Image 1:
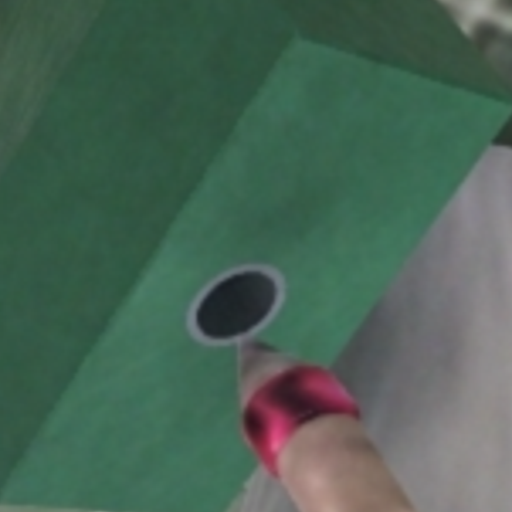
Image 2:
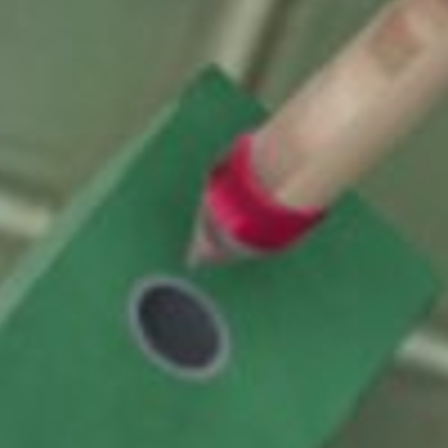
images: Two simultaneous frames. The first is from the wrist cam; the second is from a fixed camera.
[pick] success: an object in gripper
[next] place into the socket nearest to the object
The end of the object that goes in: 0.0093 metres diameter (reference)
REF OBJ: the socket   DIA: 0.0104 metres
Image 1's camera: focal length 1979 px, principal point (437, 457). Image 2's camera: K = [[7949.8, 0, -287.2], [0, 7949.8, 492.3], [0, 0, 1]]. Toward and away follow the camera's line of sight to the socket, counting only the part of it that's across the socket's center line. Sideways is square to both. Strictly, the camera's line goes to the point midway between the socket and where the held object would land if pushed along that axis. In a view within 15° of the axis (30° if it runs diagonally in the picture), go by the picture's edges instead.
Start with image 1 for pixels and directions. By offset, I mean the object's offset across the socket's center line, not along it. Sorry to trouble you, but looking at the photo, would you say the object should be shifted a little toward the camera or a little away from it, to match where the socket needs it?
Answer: away
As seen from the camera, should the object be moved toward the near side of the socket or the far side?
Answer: far
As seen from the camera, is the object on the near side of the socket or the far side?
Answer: near
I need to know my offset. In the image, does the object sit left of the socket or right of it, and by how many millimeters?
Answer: Left of it, 1.5 mm
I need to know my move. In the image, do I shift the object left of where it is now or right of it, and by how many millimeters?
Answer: Right of it, 1.5 mm
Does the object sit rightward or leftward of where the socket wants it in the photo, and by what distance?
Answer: Leftward, 1.5 mm
